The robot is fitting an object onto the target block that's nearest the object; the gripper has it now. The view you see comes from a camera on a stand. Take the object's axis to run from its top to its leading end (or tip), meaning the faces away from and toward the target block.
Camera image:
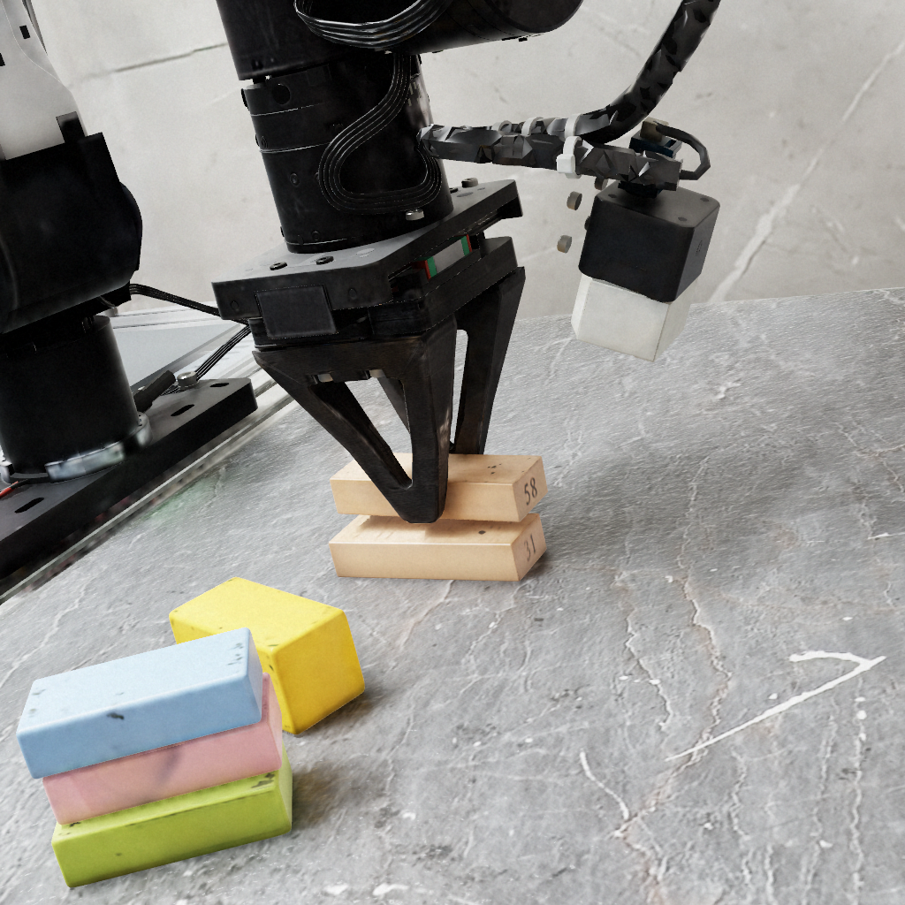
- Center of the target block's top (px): (431, 527)
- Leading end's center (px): (441, 503)
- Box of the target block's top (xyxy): [325, 511, 540, 544]
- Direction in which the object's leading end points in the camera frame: [0.19, 0.92, 0.36]
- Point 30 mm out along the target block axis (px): (412, 451)
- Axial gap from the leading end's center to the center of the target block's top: 6.3 mm
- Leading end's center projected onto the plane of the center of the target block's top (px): (444, 519)
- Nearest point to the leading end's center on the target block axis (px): (427, 511)
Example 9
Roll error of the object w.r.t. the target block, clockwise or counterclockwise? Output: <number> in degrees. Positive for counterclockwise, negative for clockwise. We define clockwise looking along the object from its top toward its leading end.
-1.2
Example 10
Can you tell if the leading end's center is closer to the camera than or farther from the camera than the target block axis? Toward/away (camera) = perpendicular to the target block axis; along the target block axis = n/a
Farther
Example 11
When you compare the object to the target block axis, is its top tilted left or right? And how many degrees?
1.7° right
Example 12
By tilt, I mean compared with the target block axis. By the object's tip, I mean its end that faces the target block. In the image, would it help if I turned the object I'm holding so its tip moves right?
Yes
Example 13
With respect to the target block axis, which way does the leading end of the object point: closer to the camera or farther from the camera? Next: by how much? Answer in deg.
1.0° farther
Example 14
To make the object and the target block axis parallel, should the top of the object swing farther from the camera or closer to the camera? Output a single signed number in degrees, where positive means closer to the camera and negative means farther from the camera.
-1.0
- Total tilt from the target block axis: 1.9°
